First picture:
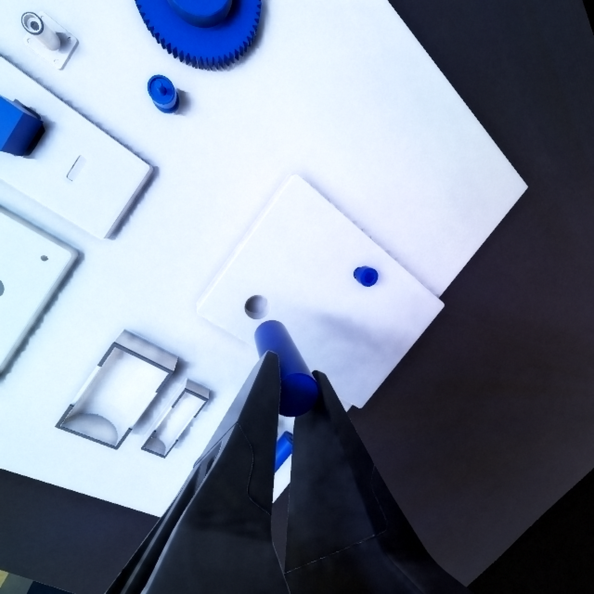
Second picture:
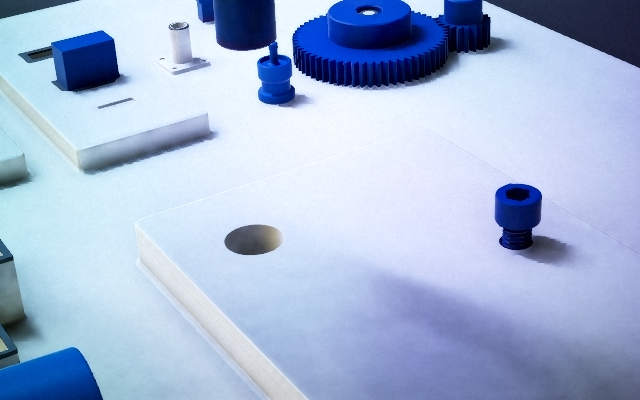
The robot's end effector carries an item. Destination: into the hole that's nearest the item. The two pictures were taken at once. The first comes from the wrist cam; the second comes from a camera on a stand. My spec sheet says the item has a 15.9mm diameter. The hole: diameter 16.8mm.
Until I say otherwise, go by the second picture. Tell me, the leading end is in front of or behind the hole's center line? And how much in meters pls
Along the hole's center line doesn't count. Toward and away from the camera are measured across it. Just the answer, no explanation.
0.0043 m behind
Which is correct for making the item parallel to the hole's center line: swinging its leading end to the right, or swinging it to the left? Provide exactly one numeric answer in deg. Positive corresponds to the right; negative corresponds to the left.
1
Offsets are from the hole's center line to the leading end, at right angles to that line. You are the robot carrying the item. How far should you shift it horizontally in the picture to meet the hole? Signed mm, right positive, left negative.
-2.6 mm
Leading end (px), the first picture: [270, 335]
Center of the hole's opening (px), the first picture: [257, 307]
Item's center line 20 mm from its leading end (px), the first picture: [278, 354]
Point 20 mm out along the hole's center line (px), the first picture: [261, 317]
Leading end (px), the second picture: [246, 40]
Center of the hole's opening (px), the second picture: [254, 239]
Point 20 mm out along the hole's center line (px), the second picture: [248, 176]
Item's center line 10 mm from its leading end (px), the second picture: [244, 4]
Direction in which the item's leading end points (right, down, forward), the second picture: [0.04, 0.87, 0.48]
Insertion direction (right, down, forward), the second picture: [0.05, 0.87, 0.48]
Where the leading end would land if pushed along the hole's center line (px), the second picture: [262, 230]
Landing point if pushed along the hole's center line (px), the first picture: [258, 300]
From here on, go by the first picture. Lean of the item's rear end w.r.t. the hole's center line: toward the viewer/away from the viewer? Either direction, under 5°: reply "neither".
neither
